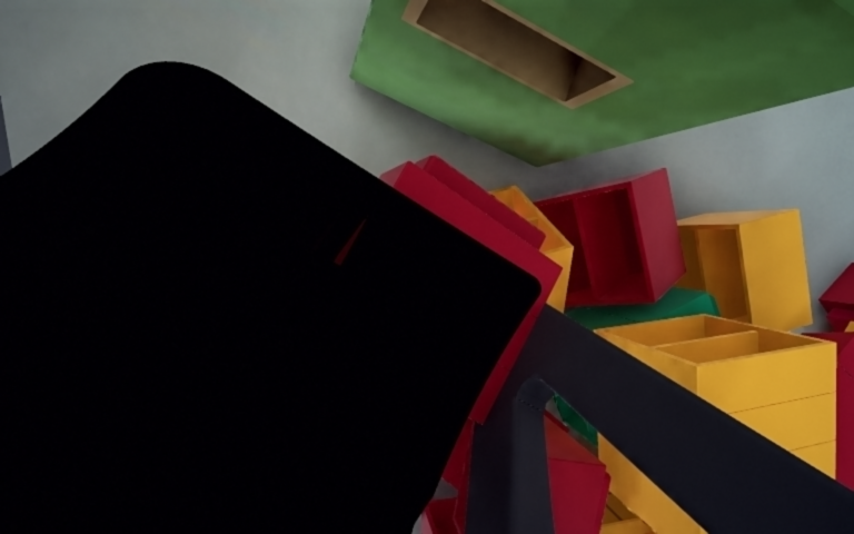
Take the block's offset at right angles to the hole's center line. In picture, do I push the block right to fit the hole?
No

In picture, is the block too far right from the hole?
Yes

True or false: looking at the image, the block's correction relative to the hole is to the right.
False

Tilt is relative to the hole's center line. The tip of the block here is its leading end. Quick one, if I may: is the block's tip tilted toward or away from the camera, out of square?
Away

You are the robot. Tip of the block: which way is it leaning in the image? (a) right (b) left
a
